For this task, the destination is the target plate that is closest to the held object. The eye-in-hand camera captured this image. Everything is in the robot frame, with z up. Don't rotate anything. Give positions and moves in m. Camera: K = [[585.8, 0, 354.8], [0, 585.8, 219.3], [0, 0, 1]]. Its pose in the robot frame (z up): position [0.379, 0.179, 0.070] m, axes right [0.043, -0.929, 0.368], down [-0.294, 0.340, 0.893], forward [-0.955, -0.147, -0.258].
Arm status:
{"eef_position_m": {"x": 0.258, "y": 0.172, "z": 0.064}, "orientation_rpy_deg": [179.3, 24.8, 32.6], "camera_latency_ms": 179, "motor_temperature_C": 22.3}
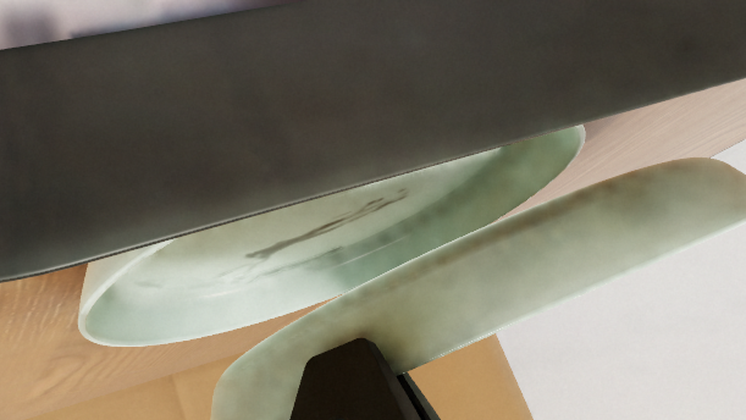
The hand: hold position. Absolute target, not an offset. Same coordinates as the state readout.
{"x": 0.258, "y": 0.172, "z": 0.064}
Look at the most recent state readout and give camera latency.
179 ms
